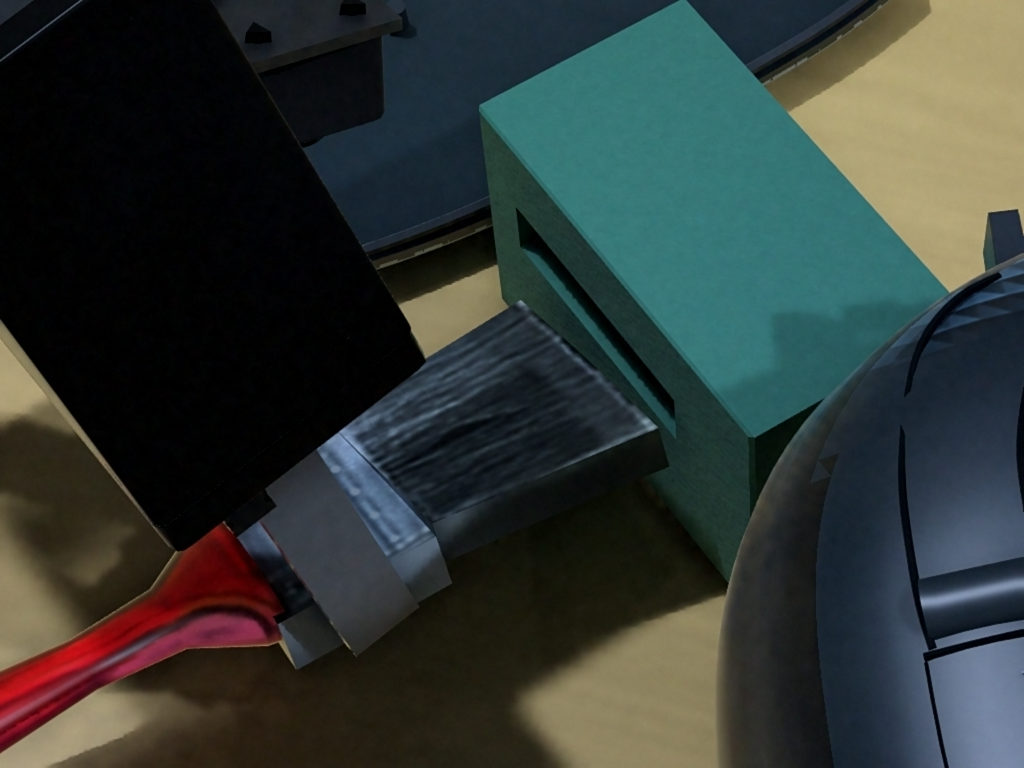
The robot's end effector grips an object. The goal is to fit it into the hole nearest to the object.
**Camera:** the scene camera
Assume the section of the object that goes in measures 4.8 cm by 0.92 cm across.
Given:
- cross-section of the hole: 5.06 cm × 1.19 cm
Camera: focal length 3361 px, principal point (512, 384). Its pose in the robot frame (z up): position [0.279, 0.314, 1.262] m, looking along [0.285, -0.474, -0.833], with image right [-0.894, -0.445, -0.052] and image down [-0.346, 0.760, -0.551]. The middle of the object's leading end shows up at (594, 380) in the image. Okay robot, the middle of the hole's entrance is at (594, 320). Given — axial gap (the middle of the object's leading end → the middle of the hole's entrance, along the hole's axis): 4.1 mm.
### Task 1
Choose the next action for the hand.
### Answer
Twist the object 18° clockwise, as seen from its back end. Move the object 9.0 mm toward the top of the picture and 3.5 mm toward the viewer. Then slide it straight in.
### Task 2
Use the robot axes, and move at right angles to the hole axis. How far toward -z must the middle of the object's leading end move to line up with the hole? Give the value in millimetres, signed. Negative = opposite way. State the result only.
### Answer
-7.6
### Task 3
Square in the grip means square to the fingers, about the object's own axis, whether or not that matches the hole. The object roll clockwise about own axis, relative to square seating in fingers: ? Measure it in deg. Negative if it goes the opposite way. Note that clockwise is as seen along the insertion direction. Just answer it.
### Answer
-4
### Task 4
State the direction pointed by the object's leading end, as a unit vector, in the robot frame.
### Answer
[-0.52, -0.85, 0.02]
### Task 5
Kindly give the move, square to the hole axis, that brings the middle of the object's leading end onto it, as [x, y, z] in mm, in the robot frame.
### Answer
[5.1, -3.2, 7.6]
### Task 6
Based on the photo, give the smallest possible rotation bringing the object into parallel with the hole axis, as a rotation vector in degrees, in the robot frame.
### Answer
[1, -1, 0]
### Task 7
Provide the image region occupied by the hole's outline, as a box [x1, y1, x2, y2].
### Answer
[515, 205, 676, 439]
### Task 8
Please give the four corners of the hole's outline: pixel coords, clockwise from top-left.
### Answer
(515, 205), (674, 399), (676, 439), (520, 246)
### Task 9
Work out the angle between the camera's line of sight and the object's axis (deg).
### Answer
75°
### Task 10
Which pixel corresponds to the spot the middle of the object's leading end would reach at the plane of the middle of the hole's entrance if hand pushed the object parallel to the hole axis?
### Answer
(614, 369)
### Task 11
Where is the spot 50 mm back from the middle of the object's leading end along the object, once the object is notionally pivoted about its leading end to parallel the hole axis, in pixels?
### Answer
(348, 516)
